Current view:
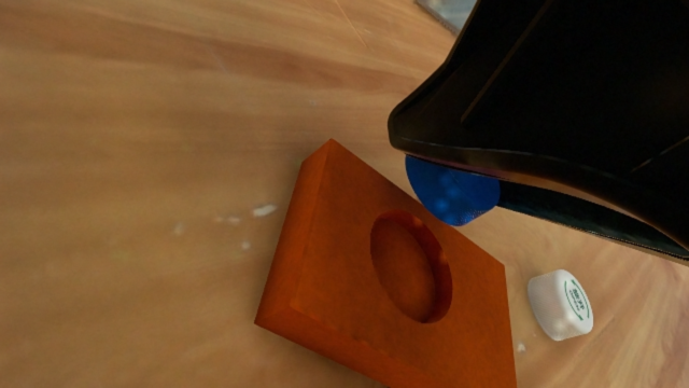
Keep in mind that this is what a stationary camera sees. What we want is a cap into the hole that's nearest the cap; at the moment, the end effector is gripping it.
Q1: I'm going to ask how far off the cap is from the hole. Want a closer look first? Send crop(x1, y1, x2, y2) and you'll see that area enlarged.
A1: crop(190, 0, 540, 350)
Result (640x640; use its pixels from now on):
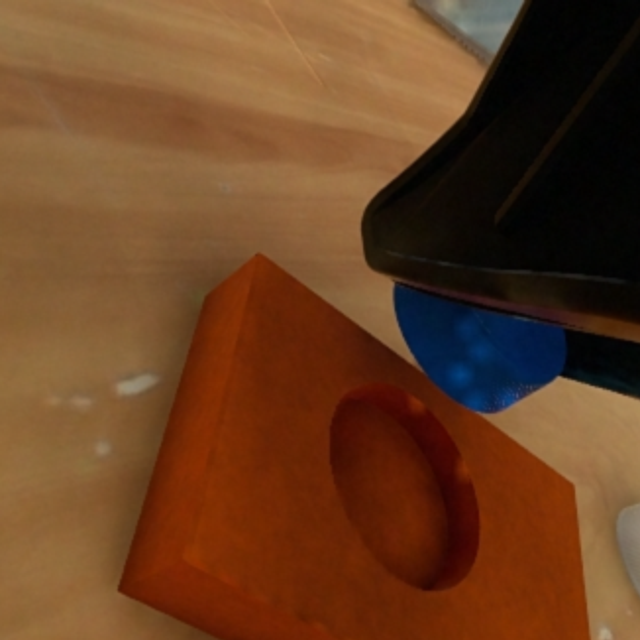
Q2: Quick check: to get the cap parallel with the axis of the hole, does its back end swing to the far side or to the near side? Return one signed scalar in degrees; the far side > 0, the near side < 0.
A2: 3
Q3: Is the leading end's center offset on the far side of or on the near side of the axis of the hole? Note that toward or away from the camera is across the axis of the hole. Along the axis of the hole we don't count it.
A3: Far side
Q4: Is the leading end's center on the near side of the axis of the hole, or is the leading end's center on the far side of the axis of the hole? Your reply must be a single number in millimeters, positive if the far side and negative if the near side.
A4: 16
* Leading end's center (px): (457, 334)
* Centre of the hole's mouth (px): (409, 481)
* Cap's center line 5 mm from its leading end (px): (478, 320)
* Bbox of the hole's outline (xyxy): [329, 381, 480, 590]
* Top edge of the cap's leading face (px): (413, 261)
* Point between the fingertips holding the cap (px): (470, 339)
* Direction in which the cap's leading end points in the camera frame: [-0.59, 0.46, 0.66]
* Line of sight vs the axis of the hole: 54 degrees
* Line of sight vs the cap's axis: 59 degrees
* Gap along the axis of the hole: 12 mm
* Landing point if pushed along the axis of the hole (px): (404, 364)
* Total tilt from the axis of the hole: 4 degrees
